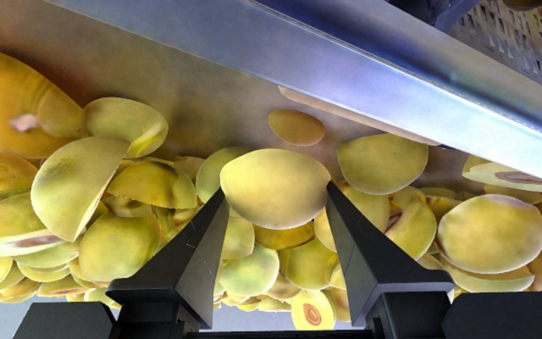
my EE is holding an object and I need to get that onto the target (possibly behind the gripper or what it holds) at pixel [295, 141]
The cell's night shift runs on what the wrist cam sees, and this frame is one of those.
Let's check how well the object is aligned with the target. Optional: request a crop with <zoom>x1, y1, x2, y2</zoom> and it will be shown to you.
<zoom>150, 90, 350, 290</zoom>
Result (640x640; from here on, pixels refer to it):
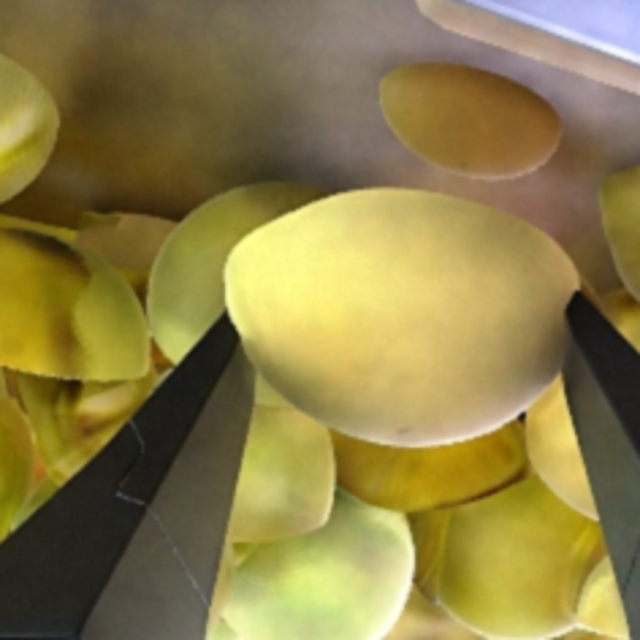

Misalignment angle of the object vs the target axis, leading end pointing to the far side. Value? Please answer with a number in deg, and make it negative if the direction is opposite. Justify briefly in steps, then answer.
If it were straight, the object would be seen about 70° from end-on
It's seen about 58° from end-on
Its tail end leans 70 - 58 = 12° to the near side, so its leading end points to the far side
Answer: +12

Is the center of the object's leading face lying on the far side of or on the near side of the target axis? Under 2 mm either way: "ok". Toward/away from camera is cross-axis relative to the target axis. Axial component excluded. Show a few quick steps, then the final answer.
Leading end at (405, 292), target at (466, 165)
Gap along the axis ≈ 26.8 mm
Pushed straight on, it lands at (416, 170)
Its miss has a component of 8.0 px to the far side
Scale that way ≈ 2.33 px/mm
Offset = 8.0 / 2.33 = 3.4 mm
Answer: Far side

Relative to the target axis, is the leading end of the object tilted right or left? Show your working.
Leading end at (405, 292)
20 mm back along its center line: (410, 385)
If it were straight, that would be at (396, 393)
The difference has a component of 14.2 px right
At about 5.46 px/mm, that's 14.2 / 5.46 = 2.6 mm
Its tail end leans asin(2.6 / 20) = 7° that way, so its leading end points left
Answer: Left
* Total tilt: 15°
